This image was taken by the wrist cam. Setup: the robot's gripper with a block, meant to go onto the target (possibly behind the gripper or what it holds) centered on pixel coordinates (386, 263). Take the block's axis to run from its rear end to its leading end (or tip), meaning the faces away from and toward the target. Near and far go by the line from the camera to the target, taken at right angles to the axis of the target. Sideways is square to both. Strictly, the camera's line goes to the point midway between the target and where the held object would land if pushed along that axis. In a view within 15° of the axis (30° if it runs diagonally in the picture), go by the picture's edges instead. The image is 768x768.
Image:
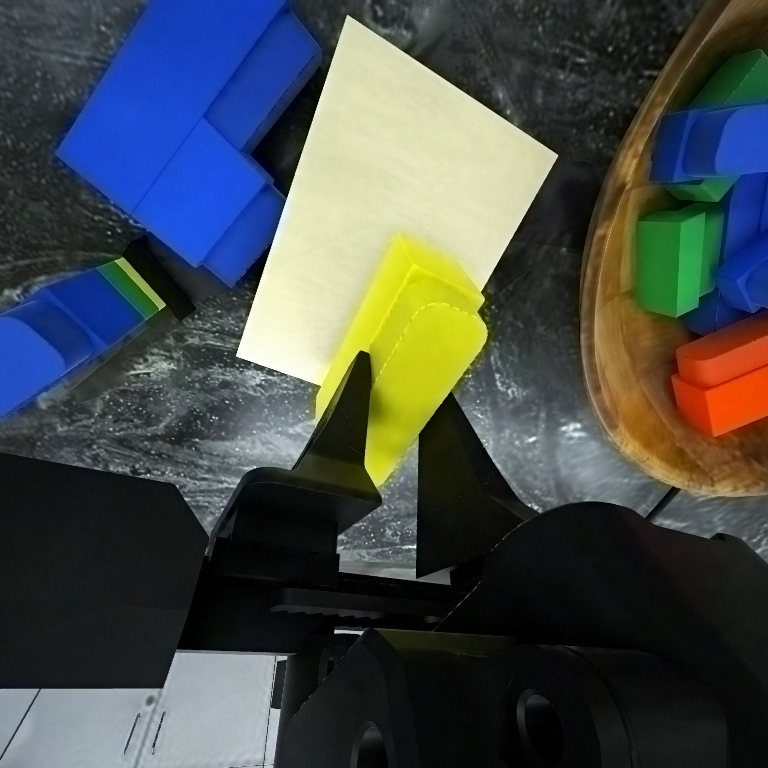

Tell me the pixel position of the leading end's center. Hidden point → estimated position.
[380, 336]
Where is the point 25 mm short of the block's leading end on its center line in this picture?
[386, 364]
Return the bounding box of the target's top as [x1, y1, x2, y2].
[234, 12, 560, 417]
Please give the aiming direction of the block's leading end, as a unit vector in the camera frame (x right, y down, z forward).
[-0.11, -0.60, 0.79]
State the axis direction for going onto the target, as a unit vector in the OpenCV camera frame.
[-0.12, -0.47, 0.88]
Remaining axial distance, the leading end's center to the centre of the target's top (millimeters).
Unclear when looking along the axis: roughly 12 to 33 mm. A look from the side would help.
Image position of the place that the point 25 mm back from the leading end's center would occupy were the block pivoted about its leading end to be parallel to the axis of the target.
[387, 356]
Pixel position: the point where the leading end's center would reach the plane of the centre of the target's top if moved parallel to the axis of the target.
[375, 319]
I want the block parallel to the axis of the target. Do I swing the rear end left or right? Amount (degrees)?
4.0° right
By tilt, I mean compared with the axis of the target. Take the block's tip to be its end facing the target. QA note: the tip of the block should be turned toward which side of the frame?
Left
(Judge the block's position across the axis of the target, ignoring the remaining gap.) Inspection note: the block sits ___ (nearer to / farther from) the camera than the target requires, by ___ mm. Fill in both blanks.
Farther from, 25.9 mm
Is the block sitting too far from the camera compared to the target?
Yes
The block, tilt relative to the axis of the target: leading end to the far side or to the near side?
Near side
